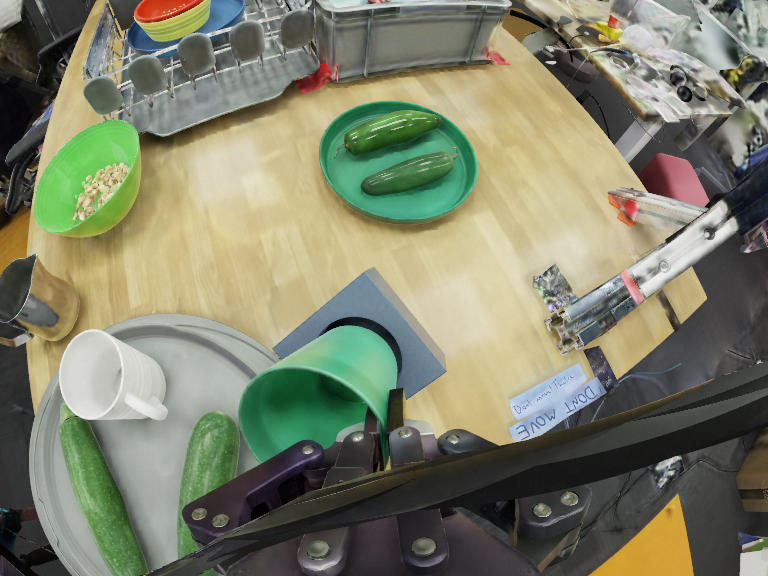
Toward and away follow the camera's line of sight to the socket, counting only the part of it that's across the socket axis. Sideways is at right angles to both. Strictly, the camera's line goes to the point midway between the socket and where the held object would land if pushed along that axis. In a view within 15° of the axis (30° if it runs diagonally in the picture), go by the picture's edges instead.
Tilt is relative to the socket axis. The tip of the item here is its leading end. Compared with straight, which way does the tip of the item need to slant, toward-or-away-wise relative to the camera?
Away from the camera
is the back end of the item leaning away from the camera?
yes
